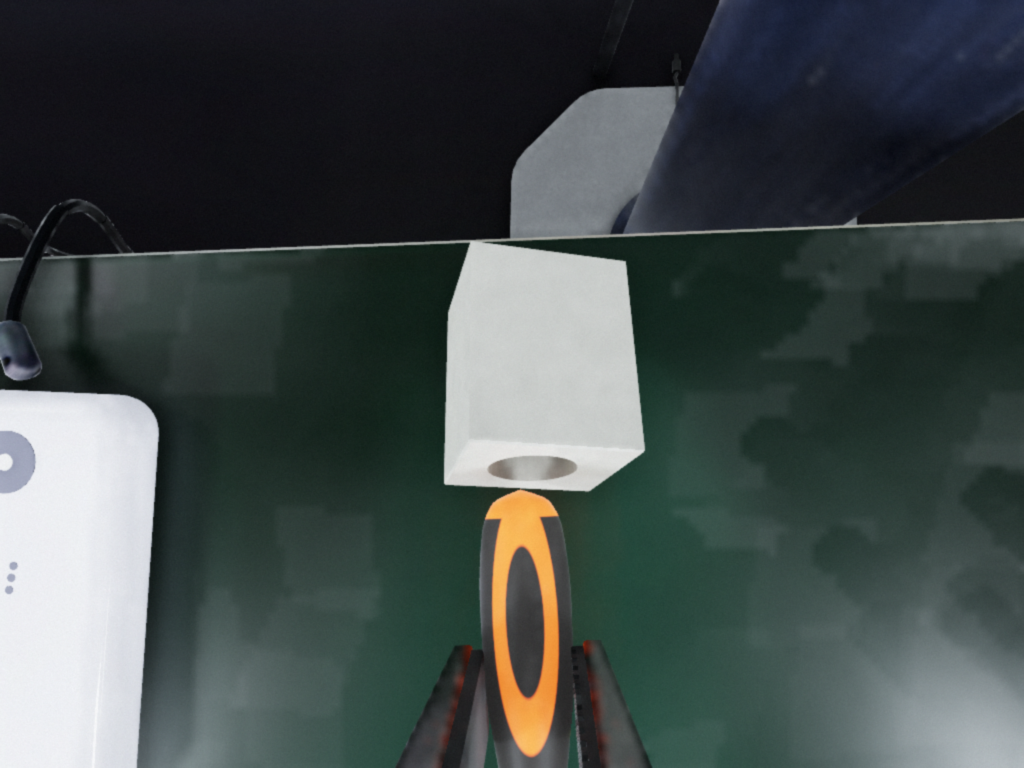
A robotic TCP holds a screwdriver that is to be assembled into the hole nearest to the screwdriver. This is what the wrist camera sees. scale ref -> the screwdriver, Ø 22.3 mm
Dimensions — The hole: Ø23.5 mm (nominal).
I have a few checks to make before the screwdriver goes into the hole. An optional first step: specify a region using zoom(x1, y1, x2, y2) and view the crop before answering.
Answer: zoom(260, 338, 690, 768)
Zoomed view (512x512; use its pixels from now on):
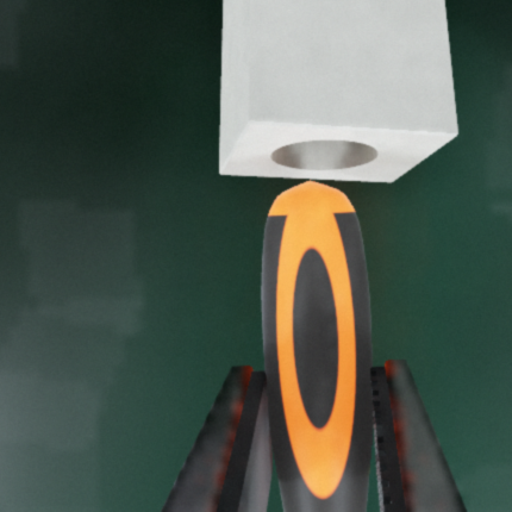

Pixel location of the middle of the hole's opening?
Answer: [324, 155]

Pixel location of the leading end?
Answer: [310, 180]

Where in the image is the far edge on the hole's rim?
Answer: [324, 170]

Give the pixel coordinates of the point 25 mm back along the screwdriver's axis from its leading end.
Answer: [315, 303]

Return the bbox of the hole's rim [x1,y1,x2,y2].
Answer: [270, 139, 377, 170]

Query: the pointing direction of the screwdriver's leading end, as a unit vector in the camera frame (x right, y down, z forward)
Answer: [-0.04, -0.98, 0.20]

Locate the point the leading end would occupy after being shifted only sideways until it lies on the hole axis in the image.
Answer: [325, 183]

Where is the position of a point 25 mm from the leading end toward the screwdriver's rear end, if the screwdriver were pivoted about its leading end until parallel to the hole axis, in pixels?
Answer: [312, 303]

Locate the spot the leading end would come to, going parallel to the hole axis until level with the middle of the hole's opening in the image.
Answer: [309, 152]

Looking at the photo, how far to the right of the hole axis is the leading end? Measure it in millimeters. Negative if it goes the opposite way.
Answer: -3.2

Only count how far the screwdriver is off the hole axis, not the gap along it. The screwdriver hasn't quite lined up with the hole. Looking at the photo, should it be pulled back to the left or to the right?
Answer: It should be pulled back to the right.

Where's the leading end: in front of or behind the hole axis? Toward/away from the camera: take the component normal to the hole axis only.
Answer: In front

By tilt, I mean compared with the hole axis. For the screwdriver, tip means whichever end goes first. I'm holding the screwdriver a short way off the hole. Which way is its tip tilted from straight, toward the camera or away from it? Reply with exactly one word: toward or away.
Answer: toward

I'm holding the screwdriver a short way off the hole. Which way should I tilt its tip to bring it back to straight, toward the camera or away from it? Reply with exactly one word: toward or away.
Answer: away

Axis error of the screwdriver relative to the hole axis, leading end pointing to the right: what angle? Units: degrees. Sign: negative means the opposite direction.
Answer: -1
